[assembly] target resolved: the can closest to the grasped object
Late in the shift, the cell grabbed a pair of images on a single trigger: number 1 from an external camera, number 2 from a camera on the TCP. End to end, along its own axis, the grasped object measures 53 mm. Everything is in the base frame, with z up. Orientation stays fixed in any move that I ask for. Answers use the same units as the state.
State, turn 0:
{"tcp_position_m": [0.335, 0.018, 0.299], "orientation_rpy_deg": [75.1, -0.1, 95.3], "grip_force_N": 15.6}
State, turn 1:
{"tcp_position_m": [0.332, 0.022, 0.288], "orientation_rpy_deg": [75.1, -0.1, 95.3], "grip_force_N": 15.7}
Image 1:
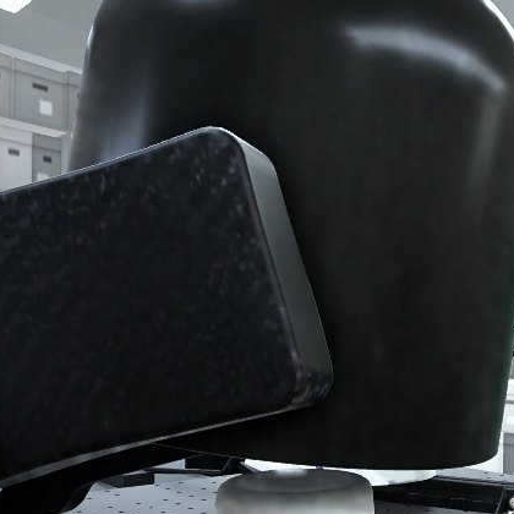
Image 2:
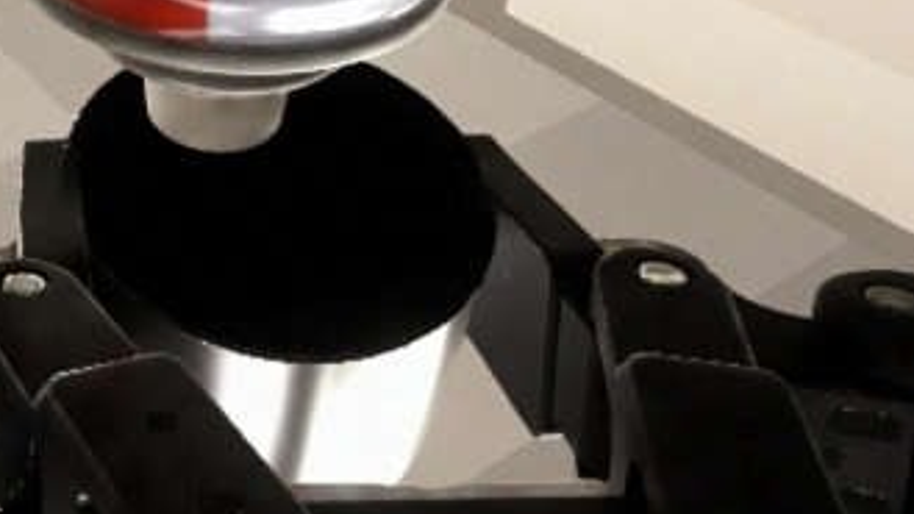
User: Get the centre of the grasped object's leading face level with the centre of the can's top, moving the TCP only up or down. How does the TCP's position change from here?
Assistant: [0.000, 0.000, -0.006]

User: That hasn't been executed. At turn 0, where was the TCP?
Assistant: [0.335, 0.018, 0.299]

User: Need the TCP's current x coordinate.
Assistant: 0.332
